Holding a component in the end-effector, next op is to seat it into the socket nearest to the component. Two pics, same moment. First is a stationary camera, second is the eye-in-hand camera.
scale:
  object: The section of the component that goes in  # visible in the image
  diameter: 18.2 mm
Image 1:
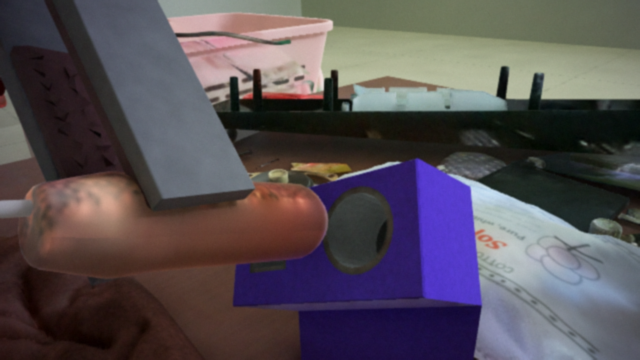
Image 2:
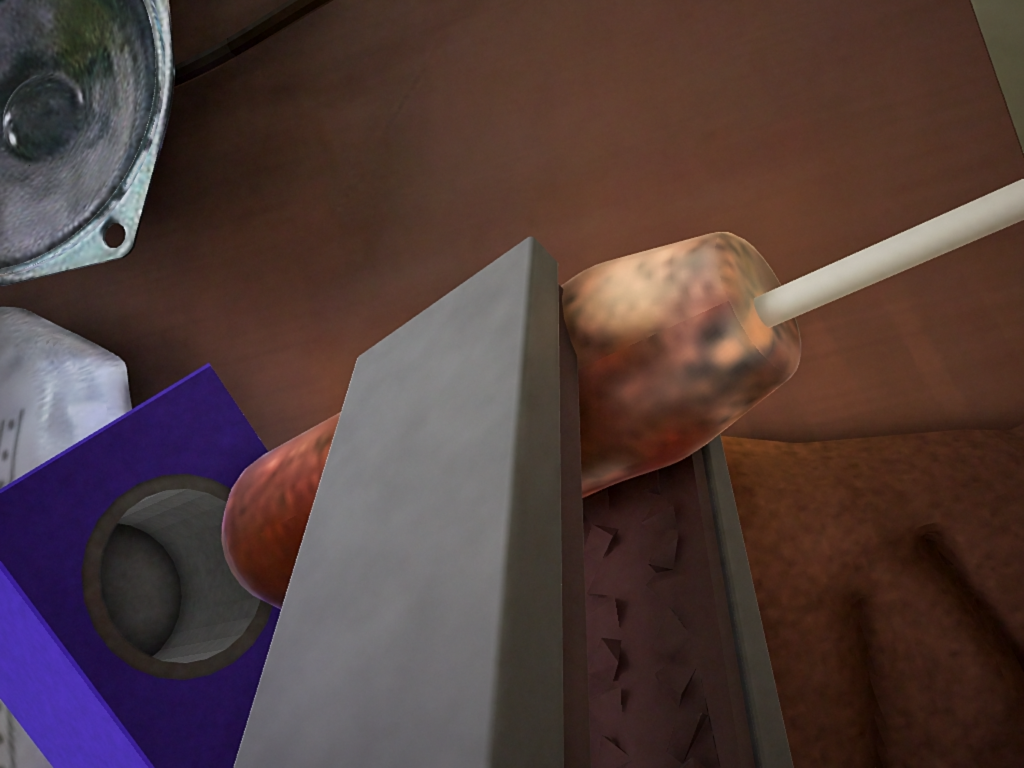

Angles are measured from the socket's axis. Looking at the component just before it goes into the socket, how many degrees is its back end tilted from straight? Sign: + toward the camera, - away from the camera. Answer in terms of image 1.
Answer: +6°
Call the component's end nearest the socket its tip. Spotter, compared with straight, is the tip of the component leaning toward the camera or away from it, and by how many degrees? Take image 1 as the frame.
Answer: Away from the camera, 6°
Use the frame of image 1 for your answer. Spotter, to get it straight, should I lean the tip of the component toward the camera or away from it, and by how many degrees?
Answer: Toward the camera, 6°
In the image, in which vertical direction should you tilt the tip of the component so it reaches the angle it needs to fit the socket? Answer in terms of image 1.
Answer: Down
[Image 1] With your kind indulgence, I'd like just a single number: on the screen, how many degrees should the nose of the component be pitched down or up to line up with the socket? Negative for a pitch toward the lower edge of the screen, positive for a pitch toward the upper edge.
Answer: -11°
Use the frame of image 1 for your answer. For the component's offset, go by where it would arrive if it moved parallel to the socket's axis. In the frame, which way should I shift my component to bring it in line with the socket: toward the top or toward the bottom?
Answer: top
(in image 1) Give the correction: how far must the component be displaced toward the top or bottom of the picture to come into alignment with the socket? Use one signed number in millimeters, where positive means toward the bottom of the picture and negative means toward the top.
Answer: -1 mm
